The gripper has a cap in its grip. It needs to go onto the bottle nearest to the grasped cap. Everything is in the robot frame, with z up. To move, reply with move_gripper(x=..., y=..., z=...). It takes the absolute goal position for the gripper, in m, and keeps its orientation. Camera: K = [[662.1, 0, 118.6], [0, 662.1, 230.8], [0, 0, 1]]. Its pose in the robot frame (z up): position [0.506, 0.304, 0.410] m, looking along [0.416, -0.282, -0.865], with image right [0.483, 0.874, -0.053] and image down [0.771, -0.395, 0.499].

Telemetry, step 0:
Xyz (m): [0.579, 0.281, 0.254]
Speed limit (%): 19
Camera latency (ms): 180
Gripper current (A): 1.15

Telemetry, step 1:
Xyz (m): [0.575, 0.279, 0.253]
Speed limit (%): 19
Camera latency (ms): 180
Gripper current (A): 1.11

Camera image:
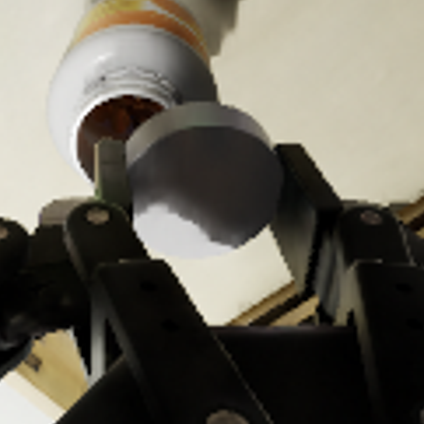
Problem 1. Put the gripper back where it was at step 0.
move_gripper(x=0.579, y=0.281, z=0.254)
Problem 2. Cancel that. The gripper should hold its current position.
move_gripper(x=0.575, y=0.279, z=0.253)
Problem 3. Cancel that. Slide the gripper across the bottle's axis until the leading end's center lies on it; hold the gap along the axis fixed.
move_gripper(x=0.569, y=0.262, z=0.253)
